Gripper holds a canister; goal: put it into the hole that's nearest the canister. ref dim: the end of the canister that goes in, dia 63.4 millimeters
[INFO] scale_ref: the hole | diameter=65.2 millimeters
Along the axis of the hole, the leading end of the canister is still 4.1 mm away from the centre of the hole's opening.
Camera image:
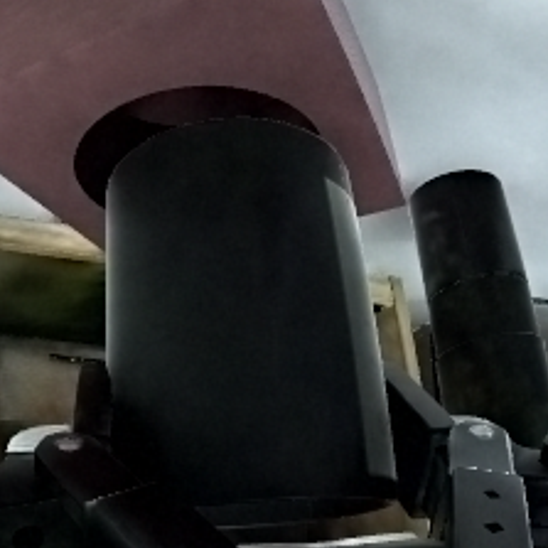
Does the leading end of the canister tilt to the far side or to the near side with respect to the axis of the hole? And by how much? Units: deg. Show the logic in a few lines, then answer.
If it were straight, the canister would be seen about 57° from end-on
It's seen about 58° from end-on
Its tail end leans 58 - 57 = 1° to the far side, so its leading end points to the near side
Final answer: near side, 1 degree

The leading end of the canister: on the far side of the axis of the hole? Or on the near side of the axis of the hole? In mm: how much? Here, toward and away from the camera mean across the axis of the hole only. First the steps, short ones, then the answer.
Leading end at (227, 186), hole at (200, 168)
Gap along the axis ≈ 4.1 mm
Pushed straight in, it lands at (226, 173)
Its miss has a component of 7.2 px to the far side
Scale that way ≈ 2.13 px/mm
Offset = 7.2 / 2.13 = 3.4 mm
Final answer: far side, 3.4 mm

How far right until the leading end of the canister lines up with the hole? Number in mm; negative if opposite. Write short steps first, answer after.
Leading end at (227, 186), hole at (200, 168)
Gap along the axis ≈ 4.1 mm
Pushed straight in, it lands at (226, 173)
Its miss has a component of 25.5 px right
Scale that way ≈ 3.83 px/mm
Offset = 25.5 / 3.83 = 6.7 mm
Final answer: -6.7
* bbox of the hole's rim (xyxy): [73, 85, 324, 229]
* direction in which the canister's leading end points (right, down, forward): [-0.02, -0.92, 0.39]
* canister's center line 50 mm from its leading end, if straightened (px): (242, 371)
